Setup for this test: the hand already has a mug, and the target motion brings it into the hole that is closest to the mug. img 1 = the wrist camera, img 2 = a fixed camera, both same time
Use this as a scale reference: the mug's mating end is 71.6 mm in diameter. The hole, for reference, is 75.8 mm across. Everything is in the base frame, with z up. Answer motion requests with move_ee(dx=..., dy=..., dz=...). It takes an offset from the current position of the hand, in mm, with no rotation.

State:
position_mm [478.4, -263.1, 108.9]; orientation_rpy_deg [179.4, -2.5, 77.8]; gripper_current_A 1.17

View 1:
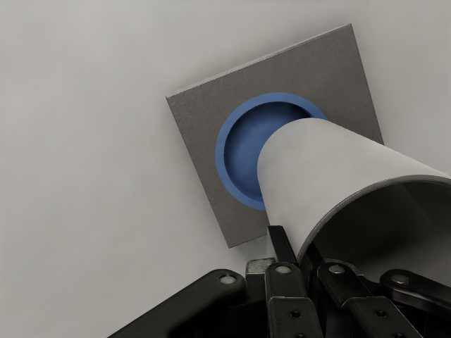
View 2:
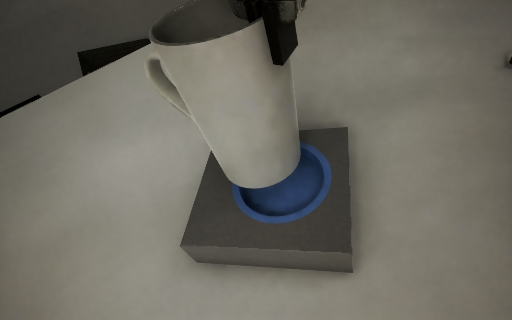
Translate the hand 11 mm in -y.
move_ee(dx=0.0, dy=-11.0, dz=0.0)
